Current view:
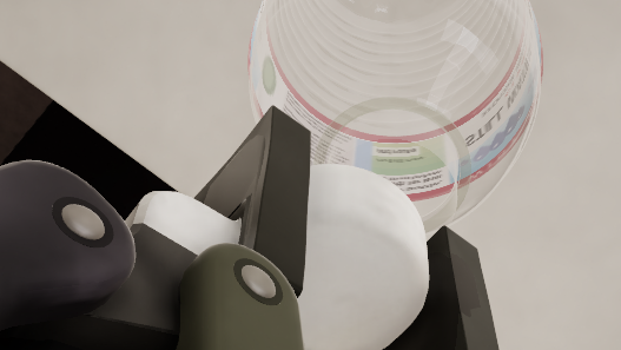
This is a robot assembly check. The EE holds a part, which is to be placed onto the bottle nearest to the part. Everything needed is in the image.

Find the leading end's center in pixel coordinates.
(329, 245)
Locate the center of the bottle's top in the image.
(389, 199)
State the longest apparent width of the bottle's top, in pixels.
133
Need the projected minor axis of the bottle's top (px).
116
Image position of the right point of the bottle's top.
(457, 207)
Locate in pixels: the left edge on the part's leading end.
(234, 239)
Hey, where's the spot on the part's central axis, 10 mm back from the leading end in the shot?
(329, 285)
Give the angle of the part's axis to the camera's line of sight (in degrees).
34
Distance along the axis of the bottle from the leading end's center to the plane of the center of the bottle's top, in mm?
19.4 mm
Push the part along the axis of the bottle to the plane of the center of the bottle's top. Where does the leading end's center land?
(340, 184)
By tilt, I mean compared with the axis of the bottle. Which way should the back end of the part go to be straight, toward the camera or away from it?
Toward the camera, by 2°.
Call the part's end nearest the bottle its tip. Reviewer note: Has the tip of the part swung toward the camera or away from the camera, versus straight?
The tip has swung 2° toward the camera.
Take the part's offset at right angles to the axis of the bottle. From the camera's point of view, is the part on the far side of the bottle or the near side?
The near side
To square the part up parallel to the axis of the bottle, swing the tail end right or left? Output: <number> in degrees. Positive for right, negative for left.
-5
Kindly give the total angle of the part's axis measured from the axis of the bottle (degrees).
6
